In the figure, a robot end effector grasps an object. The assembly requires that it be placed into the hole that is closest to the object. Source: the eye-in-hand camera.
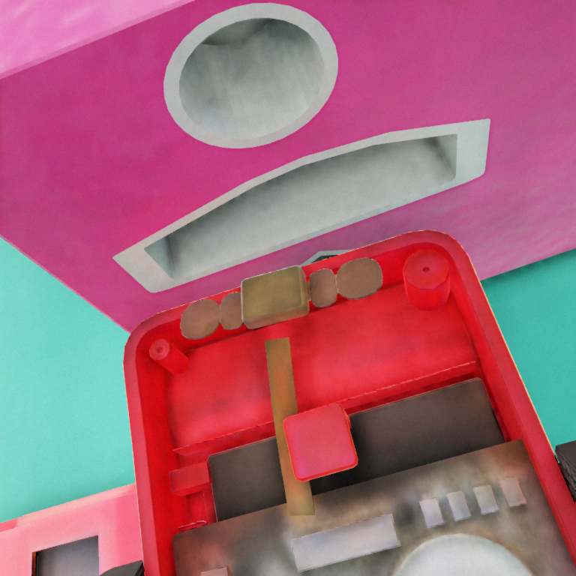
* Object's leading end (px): (285, 283)
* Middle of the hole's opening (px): (300, 204)
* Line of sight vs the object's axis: 62°
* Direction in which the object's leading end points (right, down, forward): [-0.22, -0.86, 0.47]
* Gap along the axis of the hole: 16 mm
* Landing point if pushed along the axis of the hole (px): (265, 215)
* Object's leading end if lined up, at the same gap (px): (323, 271)
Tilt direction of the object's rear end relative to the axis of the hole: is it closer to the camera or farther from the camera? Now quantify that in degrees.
0°
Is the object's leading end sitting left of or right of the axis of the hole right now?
Left
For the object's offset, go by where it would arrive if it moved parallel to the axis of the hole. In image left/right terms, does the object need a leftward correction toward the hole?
No
